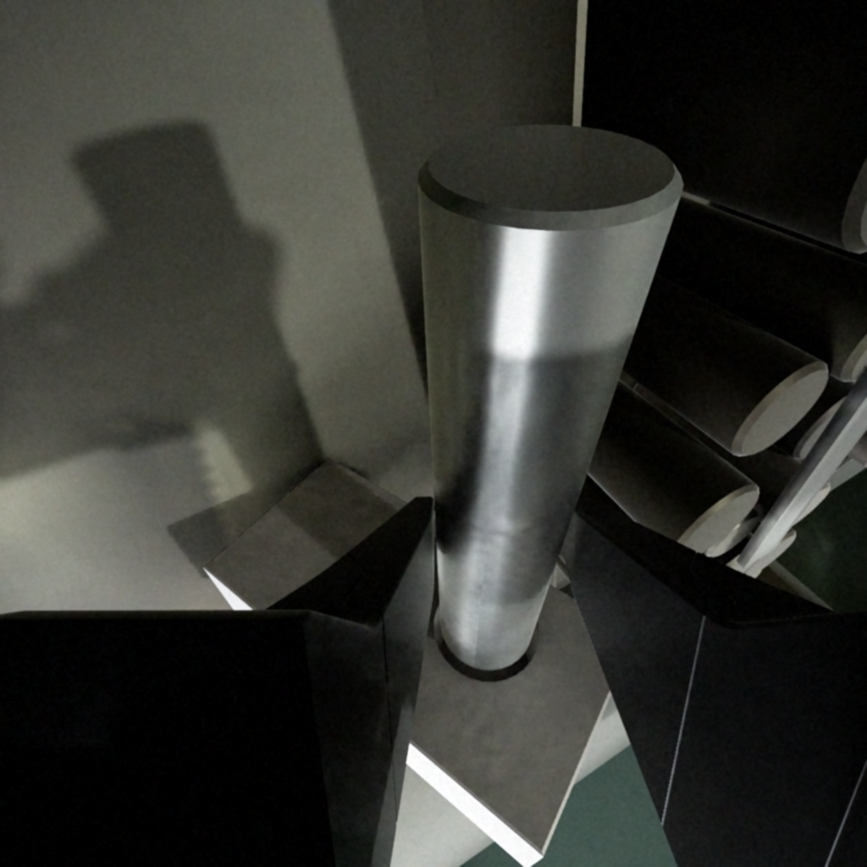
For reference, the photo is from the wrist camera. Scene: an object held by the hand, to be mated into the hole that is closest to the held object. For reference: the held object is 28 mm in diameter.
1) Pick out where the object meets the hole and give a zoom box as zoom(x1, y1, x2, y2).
zoom(310, 410, 680, 780)
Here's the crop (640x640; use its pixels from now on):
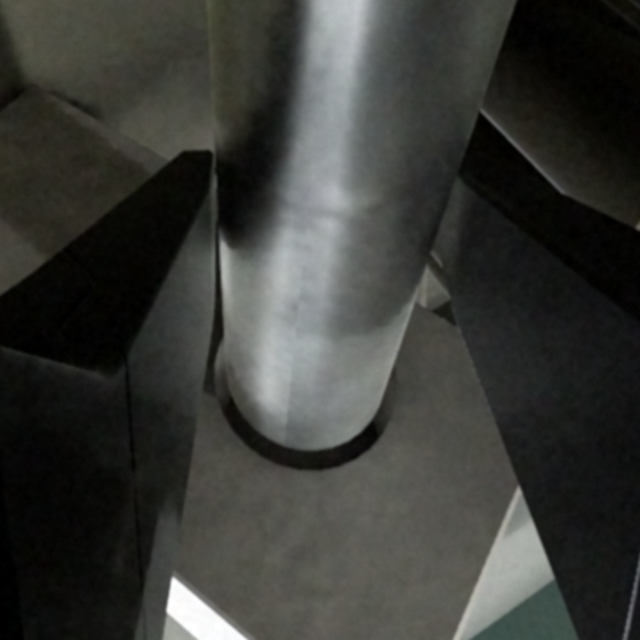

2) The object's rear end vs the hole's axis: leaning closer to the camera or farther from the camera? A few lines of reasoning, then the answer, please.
If it were straight, the object would be seen about 24° from end-on
It's seen about 21° from end-on
Its rear end leans 24 - 21 = 3° closer to the camera, so its leading end points farther from the camera
Answer: Closer

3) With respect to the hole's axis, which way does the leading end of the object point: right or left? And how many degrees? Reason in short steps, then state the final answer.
Leading end at (304, 368)
50 mm back along its center line: (323, 226)
If it were straight, that would be at (319, 209)
The difference has a component of 5.6 px right
At about 7.49 px/mm, that's 5.6 / 7.49 = 0.7 mm
Its rear end leans asin(0.7 / 50) = 1° that way, so its leading end points left
Answer: Left, 1 degree

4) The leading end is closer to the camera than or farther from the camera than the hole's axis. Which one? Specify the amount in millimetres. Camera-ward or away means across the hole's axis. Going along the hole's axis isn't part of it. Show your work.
Leading end at (304, 368), hole at (304, 373)
Gap along the axis ≈ 1.5 mm
Pushed straight in, it lands at (304, 371)
Its miss has a component of 1.5 px farther from the camera
Scale that way ≈ 5.46 px/mm
Offset = 1.5 / 5.46 = 0.3 mm
Answer: Farther, 0.3 mm

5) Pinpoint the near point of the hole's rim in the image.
(295, 469)

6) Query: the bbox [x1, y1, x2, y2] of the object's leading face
[226, 294, 384, 452]

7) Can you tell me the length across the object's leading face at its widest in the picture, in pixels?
164 px

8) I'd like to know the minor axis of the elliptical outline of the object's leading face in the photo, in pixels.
153 px

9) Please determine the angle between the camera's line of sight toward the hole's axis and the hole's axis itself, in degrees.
24 degrees

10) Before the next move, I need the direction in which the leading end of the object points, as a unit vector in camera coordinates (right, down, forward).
[0.03, 0.67, 0.74]

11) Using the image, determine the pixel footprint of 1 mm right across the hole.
5.6

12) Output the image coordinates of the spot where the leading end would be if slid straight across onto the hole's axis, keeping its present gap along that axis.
(305, 369)
